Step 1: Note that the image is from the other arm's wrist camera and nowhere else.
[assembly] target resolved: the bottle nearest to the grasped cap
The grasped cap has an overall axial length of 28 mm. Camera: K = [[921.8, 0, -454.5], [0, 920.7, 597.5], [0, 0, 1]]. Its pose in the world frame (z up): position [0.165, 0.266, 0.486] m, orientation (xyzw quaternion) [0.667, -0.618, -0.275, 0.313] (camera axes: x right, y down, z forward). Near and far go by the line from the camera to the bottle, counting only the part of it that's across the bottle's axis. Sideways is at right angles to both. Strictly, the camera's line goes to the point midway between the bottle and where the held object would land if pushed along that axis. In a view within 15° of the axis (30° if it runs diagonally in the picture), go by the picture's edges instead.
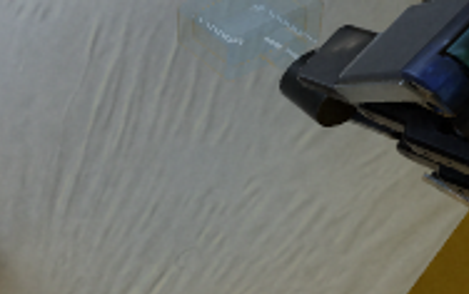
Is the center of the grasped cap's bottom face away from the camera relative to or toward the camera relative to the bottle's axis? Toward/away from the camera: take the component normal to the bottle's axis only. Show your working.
Leading end at x=306, y=73, bottle at x=290, y=53
Gap along the axis ≈ 19.5 mm
Pushed straight on, it lands at x=281, y=55
Its miss has a component of 5.6 px toward the camera
Scale that way ≈ 1.86 px/mm
Offset = 5.6 / 1.86 = 3.0 mm
=> toward
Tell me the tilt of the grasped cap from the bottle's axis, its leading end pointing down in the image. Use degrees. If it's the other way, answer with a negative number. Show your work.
Leading end at x=306, y=73
20 mm back along its center line: x=334, y=94
If it were straight, that would be at x=334, y=93
The difference has a component of 1.4 px down in the image
At about 3.51 px/mm, that's 1.4 / 3.51 = 0.4 mm
Its tail end leans asin(0.4 / 20) = 1° that way, so its leading end points up in the image
=> -1
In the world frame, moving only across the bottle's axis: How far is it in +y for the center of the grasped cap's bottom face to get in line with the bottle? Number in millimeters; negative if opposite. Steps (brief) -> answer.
Move down in the image ≈ -2.3 mm, along [-0.94, 0.33, 0.00]
Move away from the camera ≈ 3.0 mm, along [-0.33, -0.94, 0.00]
y: -2.3 × 0.33 + 3.0 × -0.94 = -3.6 mm
=> -3.6
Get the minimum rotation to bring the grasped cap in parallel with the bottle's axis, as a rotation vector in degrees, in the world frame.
[-1, 2, 0]
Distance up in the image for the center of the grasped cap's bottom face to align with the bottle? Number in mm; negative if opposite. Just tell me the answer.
2.3
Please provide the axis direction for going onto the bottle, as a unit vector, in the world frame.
[0.00, 0.00, -1.00]
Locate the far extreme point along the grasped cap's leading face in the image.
x=321, y=83
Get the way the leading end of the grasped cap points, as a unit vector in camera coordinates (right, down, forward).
[-0.04, -0.78, 0.63]
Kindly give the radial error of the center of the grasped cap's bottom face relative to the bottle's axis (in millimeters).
3.8
